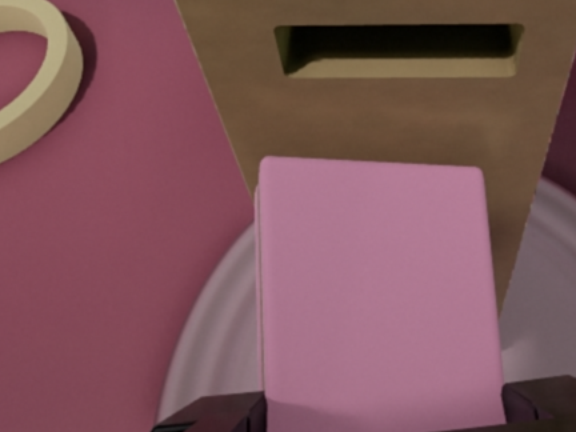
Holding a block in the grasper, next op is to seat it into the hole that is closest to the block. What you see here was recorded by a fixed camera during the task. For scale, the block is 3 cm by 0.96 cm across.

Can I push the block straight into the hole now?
No. Swing the block's back end 4° to the left and 2° away from the viewer, pivoting on its leading end. Twist it 14° anticlockwise, as seen from its back end. Move the block 4 mm to the right and 14 mm toward the viewer. Then push it straight in.
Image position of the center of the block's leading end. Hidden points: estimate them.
(368, 176)
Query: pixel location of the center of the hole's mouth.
(398, 52)
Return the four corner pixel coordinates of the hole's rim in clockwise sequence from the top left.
(272, 25), (526, 23), (516, 76), (284, 78)
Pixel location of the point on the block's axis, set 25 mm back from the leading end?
(378, 392)
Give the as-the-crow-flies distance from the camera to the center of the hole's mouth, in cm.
9.0 cm
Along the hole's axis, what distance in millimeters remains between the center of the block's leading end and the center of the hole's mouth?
11 mm
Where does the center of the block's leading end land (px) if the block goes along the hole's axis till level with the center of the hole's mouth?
(370, 107)
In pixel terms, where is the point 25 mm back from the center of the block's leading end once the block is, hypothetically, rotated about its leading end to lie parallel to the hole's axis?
(362, 394)
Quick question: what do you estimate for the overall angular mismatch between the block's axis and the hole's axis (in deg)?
5°
